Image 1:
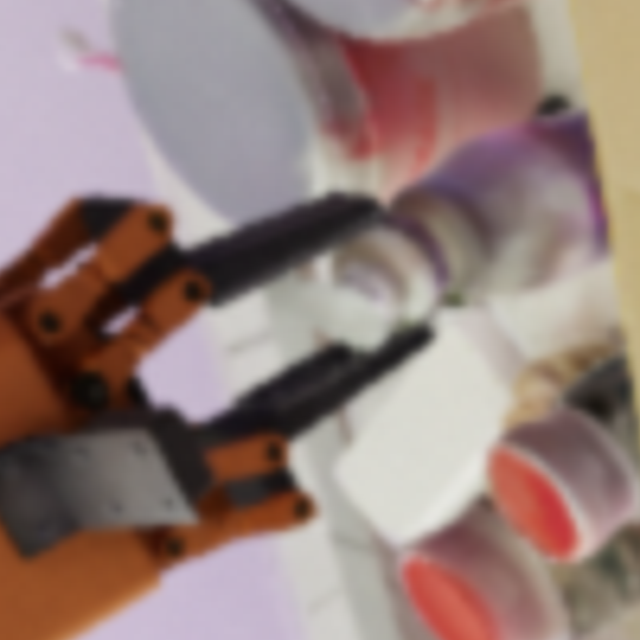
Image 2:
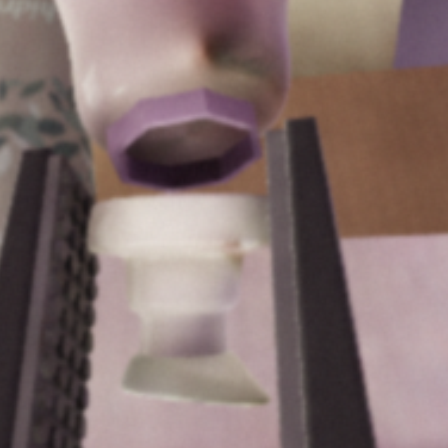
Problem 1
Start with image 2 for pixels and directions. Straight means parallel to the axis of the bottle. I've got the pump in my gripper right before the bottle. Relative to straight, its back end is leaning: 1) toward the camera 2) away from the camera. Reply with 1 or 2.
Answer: 2
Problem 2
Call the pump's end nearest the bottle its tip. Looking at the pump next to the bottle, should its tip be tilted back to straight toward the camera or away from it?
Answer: Its tip should be tilted back away from the camera.
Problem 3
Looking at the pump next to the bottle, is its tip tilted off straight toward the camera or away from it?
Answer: Its tip is tilted off toward the camera.
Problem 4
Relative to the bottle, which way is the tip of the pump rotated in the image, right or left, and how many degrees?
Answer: Right, 5 degrees
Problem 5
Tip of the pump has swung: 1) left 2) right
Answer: 2
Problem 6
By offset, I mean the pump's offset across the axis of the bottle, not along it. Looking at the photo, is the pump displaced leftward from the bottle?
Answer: Yes
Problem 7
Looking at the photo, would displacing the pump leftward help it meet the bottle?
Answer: No
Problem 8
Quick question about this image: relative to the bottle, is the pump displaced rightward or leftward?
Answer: It's displaced leftward.
